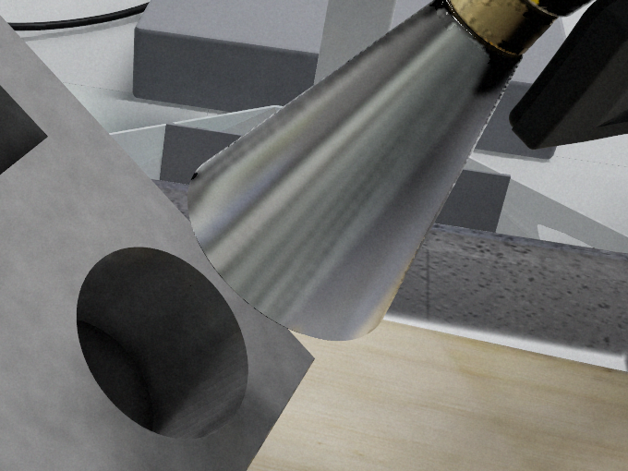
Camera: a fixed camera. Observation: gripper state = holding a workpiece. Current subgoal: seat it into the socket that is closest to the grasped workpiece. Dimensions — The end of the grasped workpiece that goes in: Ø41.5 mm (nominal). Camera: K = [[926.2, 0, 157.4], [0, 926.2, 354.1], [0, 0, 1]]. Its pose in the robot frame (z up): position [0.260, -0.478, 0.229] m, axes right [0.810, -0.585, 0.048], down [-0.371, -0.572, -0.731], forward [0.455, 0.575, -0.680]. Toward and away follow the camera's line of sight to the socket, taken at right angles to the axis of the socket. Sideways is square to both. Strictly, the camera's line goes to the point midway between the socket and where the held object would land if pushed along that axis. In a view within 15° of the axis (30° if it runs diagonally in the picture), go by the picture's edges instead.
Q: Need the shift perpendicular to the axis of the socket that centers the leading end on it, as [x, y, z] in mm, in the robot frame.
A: [-0.8, -1.8, -1.0]
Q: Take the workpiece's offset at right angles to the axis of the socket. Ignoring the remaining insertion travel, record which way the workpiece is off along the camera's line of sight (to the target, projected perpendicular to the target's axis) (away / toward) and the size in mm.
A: Away, 1 mm
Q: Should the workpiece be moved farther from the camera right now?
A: No
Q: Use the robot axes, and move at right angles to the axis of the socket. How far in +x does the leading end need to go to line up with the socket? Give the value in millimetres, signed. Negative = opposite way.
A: -1
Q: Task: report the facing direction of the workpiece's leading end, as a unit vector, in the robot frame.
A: [-0.25, 0.36, -0.90]
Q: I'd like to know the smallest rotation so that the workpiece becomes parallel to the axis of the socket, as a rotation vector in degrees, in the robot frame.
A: [11, 1, -3]
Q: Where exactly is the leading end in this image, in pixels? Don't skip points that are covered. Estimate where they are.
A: (291, 243)
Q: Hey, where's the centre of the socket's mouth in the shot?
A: (167, 339)
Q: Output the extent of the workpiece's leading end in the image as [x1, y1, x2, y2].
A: [186, 154, 387, 341]
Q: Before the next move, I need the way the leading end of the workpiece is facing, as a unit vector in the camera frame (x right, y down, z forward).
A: [-0.46, 0.54, 0.70]
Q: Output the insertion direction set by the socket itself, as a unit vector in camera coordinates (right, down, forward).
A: [-0.56, 0.37, 0.74]
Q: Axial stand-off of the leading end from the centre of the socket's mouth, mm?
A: 39 mm
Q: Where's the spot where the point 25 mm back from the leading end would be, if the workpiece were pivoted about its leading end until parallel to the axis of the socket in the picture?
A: (398, 168)
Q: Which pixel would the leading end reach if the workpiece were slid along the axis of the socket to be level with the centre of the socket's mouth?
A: (165, 330)
